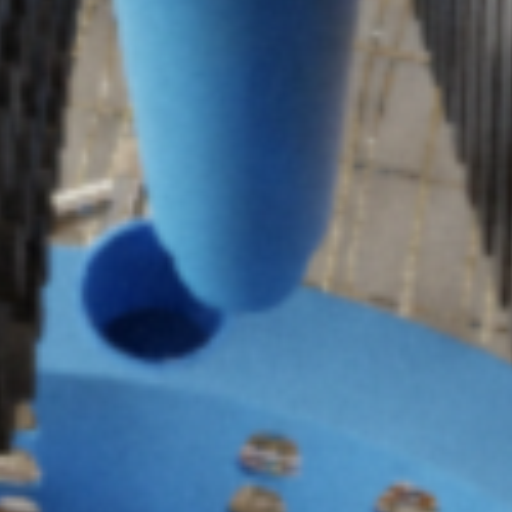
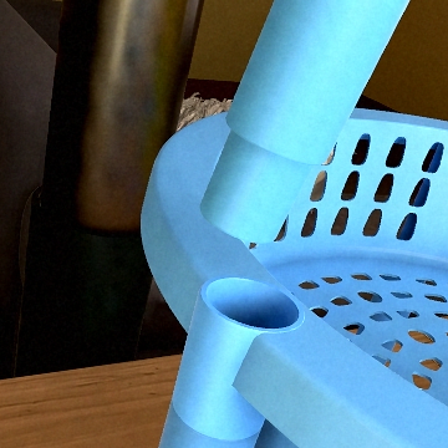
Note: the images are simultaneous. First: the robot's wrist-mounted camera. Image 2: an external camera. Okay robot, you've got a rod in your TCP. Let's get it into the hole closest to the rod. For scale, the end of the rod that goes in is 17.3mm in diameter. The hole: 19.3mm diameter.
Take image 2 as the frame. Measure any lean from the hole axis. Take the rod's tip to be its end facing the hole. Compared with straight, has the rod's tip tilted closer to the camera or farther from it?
Closer to the camera.
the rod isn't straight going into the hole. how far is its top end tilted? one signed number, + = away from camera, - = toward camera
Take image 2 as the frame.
+3.0°
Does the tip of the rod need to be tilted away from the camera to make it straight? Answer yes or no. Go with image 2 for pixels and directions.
yes
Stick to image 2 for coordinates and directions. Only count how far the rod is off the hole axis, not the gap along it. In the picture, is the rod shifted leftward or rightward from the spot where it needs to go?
It's shifted leftward.
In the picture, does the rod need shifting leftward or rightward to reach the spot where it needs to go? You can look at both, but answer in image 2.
It needs shifting rightward.
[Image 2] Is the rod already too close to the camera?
No
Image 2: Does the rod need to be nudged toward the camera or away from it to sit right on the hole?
Toward it
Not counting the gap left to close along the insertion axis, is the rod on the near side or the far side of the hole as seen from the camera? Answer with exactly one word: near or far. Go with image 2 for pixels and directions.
far
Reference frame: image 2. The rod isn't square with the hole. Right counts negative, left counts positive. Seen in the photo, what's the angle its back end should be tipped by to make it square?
8.4°
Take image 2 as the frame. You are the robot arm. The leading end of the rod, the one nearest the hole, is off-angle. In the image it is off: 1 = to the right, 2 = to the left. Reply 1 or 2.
2
